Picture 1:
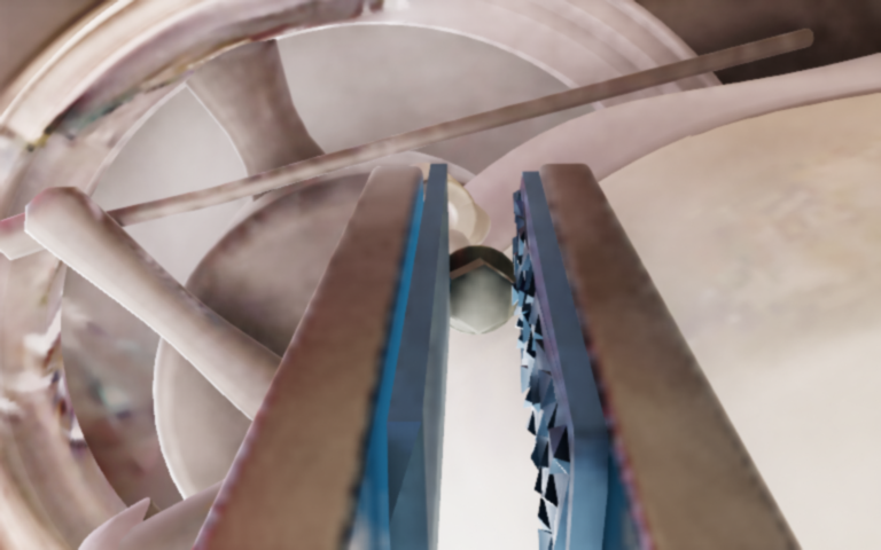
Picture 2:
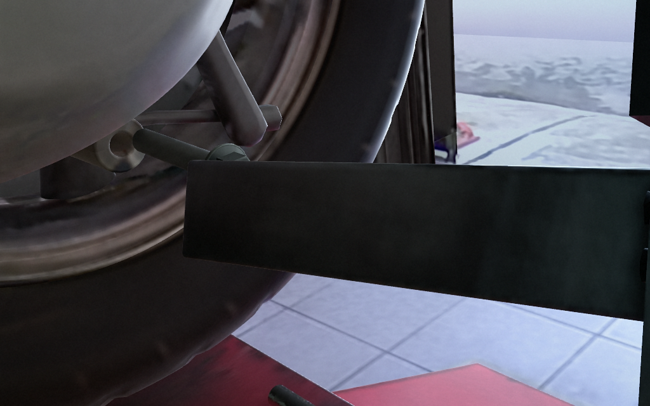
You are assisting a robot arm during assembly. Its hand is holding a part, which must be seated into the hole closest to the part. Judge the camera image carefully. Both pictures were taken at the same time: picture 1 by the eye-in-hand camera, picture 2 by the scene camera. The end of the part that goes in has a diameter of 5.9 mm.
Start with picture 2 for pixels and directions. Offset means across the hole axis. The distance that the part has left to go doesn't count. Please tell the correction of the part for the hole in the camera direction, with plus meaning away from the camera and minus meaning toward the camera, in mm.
+1 mm
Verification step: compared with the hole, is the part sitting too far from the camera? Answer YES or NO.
NO
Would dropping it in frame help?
Yes
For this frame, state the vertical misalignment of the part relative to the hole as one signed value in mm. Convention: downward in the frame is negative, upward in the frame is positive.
+3 mm
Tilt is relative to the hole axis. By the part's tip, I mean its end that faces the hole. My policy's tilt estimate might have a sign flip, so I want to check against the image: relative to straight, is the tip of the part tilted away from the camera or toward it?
The tip is tilted toward the camera.
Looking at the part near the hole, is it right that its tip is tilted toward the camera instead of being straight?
Yes
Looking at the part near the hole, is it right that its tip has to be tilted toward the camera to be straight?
No
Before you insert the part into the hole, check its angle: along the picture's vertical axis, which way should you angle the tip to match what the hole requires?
Down
